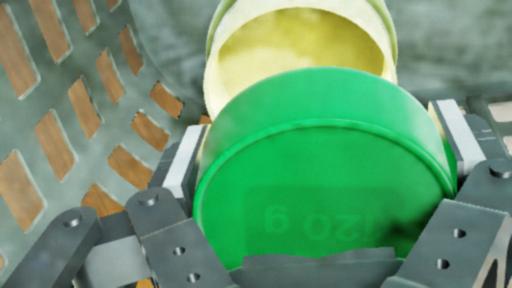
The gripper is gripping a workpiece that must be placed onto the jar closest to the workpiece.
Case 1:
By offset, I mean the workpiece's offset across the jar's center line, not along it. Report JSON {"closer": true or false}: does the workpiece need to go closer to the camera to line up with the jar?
{"closer": true}

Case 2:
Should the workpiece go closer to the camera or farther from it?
Closer

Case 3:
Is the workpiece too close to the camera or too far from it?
Too far

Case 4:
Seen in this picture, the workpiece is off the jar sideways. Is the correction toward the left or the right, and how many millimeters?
Toward the left, 7 mm

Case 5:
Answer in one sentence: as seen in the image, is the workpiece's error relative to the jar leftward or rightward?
Its error is rightward.

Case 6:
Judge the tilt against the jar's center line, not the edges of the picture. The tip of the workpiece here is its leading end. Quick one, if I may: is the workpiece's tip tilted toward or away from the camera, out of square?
Toward

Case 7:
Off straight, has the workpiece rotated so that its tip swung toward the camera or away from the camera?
Toward the camera

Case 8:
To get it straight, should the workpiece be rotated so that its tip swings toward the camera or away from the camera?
Away from the camera
